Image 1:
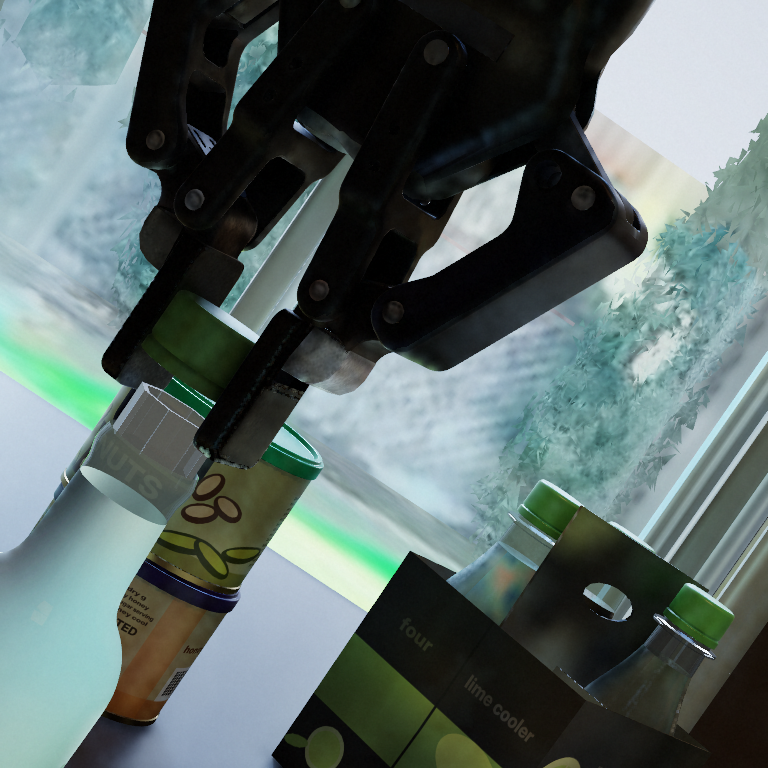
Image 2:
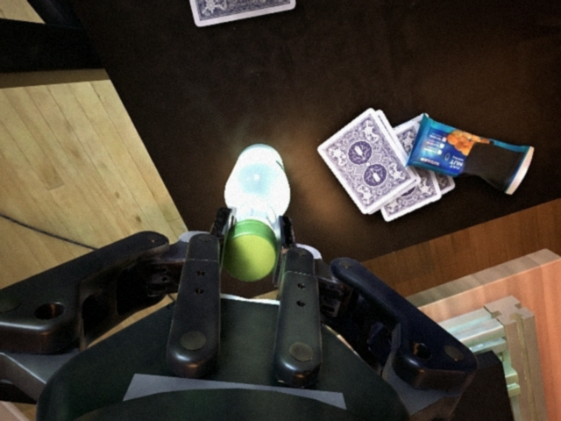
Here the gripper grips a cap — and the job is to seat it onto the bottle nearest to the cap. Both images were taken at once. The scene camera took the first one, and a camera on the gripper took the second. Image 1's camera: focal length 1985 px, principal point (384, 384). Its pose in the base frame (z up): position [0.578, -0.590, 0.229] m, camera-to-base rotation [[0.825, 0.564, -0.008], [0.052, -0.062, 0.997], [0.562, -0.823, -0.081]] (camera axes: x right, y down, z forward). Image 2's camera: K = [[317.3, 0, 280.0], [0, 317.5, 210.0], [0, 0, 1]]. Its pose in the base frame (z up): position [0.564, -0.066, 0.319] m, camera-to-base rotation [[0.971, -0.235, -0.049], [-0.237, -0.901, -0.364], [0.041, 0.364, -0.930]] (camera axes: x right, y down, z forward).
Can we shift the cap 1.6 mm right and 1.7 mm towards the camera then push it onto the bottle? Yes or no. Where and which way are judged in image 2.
Yes. It's already straight, so go ahead.
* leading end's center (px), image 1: (191, 378)
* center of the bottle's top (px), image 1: (181, 409)
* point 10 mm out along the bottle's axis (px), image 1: (205, 373)
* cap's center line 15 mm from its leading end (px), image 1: (228, 324)
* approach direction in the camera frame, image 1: [-0.56, 0.82, 0.08]
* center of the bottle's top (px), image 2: (254, 234)
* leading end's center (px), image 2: (250, 243)
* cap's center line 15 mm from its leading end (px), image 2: (249, 257)
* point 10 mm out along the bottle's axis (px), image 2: (253, 242)
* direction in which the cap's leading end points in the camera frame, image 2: [-0.05, -0.35, 0.93]
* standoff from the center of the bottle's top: 7.3 mm
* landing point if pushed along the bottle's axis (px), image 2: (251, 236)
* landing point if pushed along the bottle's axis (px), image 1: (173, 404)
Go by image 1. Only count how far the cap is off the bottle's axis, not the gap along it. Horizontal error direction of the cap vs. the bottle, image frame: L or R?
L
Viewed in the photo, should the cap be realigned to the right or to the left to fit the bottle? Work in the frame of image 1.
Right
